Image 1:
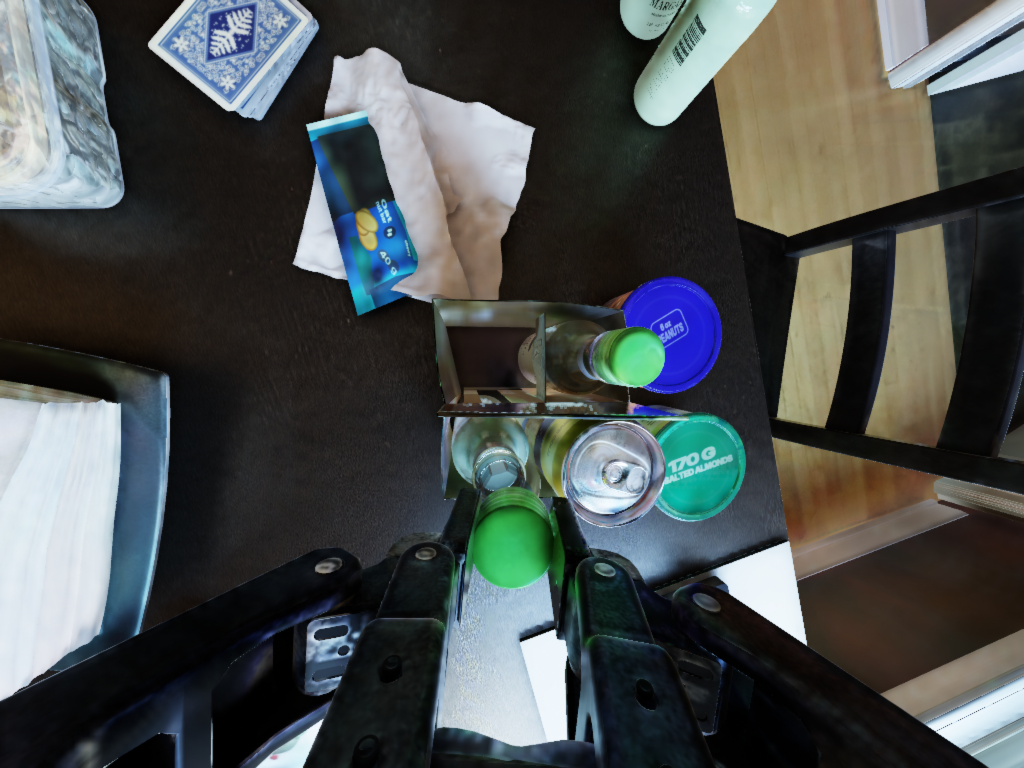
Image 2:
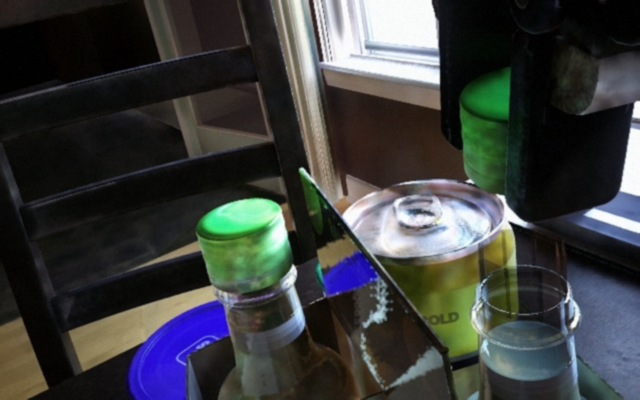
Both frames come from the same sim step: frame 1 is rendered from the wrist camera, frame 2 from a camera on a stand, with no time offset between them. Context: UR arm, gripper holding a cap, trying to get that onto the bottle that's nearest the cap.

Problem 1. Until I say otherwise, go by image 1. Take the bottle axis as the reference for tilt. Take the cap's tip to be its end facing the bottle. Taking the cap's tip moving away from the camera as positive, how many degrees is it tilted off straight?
7°
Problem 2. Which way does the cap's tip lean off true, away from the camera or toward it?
Away
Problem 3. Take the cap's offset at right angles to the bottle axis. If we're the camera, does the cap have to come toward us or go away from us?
toward us
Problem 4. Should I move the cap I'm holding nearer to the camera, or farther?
I should move it nearer.
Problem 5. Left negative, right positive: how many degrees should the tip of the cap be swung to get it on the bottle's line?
-7°
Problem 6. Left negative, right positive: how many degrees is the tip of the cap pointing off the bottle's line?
7°
